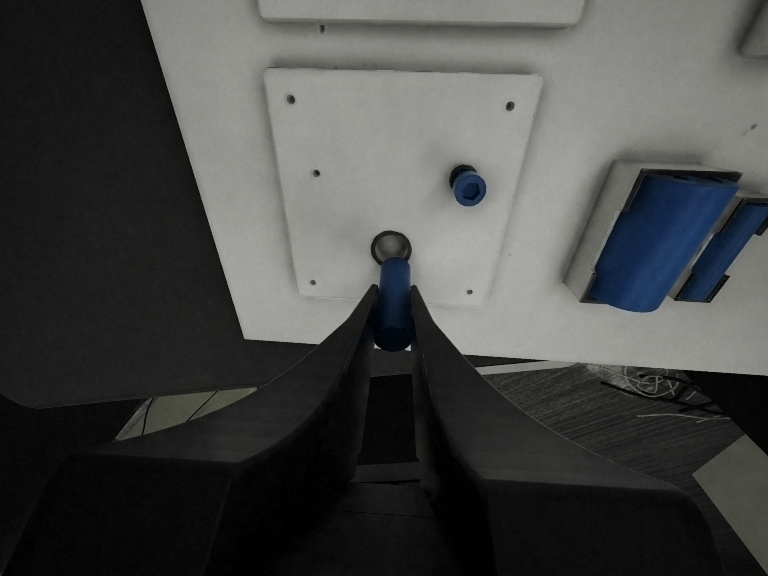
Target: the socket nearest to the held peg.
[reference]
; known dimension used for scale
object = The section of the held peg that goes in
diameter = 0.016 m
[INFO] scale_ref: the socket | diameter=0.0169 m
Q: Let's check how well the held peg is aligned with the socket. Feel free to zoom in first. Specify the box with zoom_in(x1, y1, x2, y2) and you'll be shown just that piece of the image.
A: zoom_in(290, 190, 440, 340)
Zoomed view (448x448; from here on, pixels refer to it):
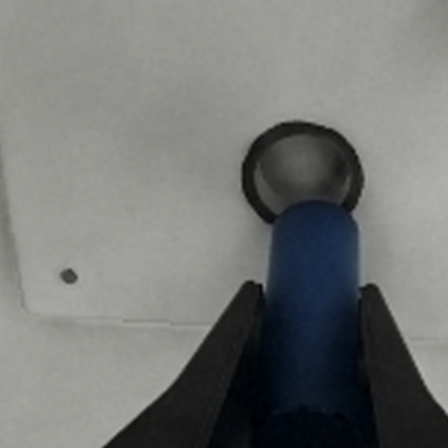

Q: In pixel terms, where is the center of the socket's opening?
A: x=302, y=180

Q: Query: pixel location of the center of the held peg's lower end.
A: x=315, y=235

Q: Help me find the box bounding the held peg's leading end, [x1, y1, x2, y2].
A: [271, 198, 359, 270]

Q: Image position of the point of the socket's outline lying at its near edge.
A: x=306, y=135

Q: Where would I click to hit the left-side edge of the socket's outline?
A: x=254, y=175

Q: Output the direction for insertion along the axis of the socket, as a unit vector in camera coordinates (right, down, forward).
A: [0.07, -0.54, 0.84]

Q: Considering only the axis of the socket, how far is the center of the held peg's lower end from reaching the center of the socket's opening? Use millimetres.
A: 3.7 mm

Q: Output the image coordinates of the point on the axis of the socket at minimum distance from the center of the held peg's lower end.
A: x=301, y=189

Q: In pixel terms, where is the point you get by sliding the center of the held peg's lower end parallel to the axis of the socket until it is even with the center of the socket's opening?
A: x=316, y=225

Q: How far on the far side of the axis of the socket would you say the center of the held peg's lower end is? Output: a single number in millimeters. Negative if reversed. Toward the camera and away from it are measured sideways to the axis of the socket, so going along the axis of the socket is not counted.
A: 8.9

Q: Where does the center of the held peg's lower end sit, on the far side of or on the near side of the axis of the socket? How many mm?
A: 8.9 mm to the far side

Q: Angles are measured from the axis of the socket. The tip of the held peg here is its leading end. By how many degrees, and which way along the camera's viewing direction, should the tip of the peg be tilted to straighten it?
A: 6.5° away from the camera

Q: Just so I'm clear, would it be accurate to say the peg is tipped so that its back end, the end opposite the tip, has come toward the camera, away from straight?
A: No
